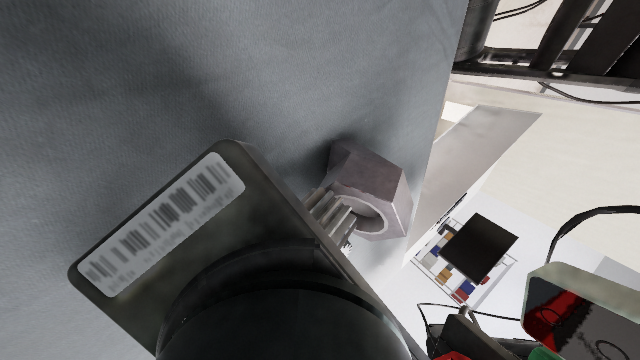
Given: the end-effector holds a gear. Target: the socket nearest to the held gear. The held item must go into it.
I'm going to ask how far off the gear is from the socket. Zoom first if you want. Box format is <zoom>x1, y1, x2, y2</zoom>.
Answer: <zoom>240, 130, 390, 280</zoom>
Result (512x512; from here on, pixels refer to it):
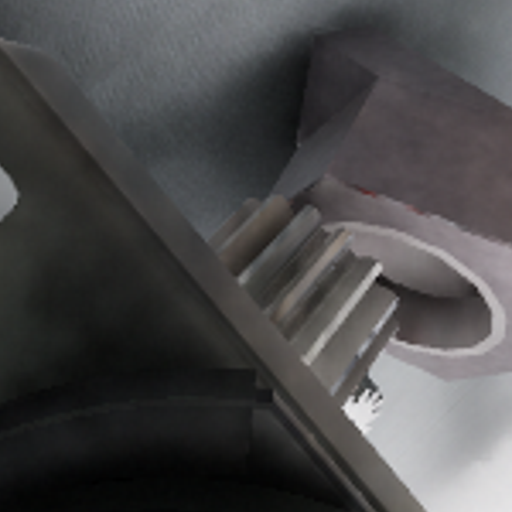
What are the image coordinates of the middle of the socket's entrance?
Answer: (394, 293)
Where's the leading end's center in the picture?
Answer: (313, 272)
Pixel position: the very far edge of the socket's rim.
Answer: (372, 329)
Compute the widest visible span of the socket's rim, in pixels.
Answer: 200 px
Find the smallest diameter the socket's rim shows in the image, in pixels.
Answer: 94 px
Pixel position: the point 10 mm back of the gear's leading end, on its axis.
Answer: (286, 304)
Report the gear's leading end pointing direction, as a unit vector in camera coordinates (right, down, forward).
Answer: [0.60, -0.57, 0.56]
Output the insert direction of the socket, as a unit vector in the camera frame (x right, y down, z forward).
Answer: [0.45, -0.71, 0.54]
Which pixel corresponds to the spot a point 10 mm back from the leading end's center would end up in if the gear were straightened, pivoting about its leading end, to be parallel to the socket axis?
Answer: (293, 310)
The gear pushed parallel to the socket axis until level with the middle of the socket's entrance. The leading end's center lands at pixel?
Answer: (328, 244)
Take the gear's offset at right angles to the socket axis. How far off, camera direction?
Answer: 7.1 mm too close to the camera.
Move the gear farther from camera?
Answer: Yes
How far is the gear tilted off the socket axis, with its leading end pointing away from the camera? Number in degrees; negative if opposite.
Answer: 5
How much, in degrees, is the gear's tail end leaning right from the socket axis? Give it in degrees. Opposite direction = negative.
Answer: -11
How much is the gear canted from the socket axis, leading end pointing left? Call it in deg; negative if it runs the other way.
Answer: -11
